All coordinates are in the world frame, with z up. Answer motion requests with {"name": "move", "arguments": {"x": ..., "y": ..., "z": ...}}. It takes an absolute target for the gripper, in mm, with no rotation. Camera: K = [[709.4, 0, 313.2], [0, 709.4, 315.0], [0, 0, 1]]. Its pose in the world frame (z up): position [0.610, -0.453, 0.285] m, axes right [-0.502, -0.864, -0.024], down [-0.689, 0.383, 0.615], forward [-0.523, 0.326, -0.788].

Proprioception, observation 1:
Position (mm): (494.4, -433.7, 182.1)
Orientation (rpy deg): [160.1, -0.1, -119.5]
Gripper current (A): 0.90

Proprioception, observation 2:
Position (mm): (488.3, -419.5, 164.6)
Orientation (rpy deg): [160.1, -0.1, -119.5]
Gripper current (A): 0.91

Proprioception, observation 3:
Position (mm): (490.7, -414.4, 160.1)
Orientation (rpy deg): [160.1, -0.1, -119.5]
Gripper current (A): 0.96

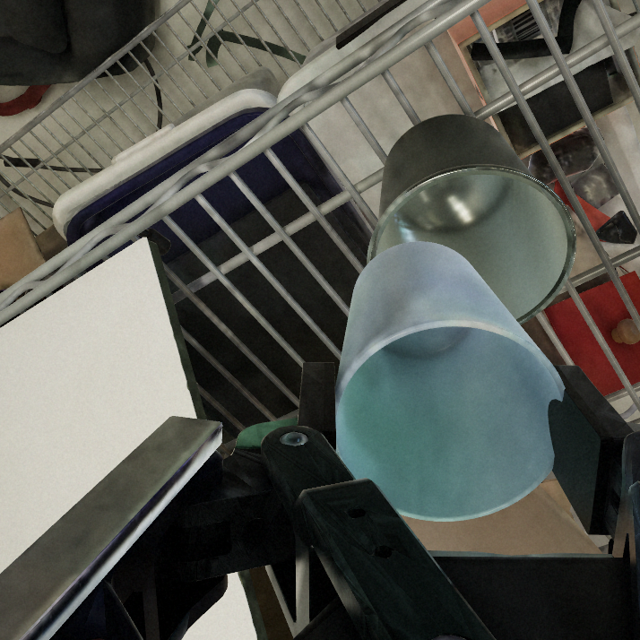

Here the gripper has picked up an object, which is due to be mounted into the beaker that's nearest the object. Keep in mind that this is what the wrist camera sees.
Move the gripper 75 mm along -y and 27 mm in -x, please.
{"name": "move", "arguments": {"x": 463.7, "y": -489.4, "z": 160.1}}
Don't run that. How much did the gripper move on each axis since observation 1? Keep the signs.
(-3.7, 19.3, -22.0)
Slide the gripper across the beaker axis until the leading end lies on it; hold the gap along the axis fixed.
{"name": "move", "arguments": {"x": 468.0, "y": -429.1, "z": 160.1}}
